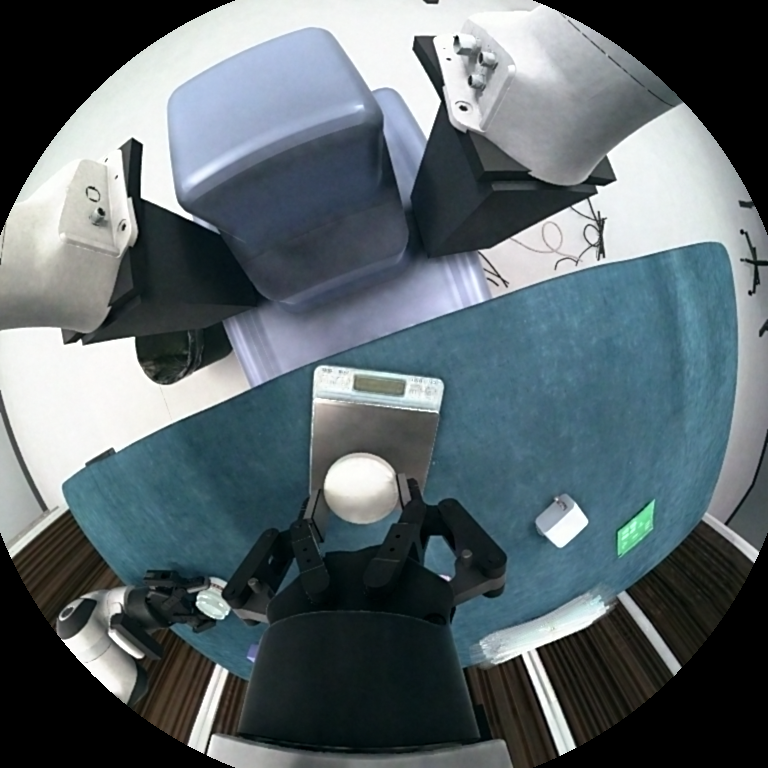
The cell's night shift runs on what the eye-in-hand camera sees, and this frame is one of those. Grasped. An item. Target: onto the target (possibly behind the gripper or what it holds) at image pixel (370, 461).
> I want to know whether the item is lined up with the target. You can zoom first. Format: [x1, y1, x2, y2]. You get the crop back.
[220, 300, 500, 580]
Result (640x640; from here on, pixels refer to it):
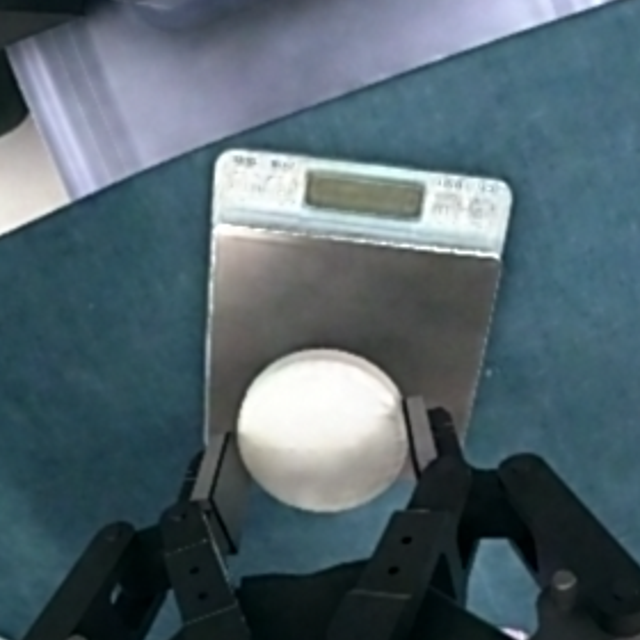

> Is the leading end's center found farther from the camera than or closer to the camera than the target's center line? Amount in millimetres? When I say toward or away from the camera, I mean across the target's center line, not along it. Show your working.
Leading end at (324, 427), target at (344, 369)
Gap along the axis ≈ 29.0 mm
Pushed straight on, it lands at (327, 383)
Its miss has a component of 15.6 px farther from the camera
Scale that way ≈ 2.34 px/mm
Offset = 15.6 / 2.34 = 6.7 mm
Answer: Farther, 6.7 mm

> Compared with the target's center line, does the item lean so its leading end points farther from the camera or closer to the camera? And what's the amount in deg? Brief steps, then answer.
Leading end at (324, 427)
10 mm back along its center line: (322, 440)
If it were straight, that would be at (323, 444)
The difference has a component of 3.8 px closer to the camera
At about 2.52 px/mm, that's 3.8 / 2.52 = 1.5 mm
Its back end leans asin(1.5 / 10) = 9° that way, so its leading end points farther from the camera
Answer: Farther, 9 deg
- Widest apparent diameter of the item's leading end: 167 px
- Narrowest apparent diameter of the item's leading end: 147 px
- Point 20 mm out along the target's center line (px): (343, 397)
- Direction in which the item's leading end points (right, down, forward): [-0.01, -0.08, 1.00]
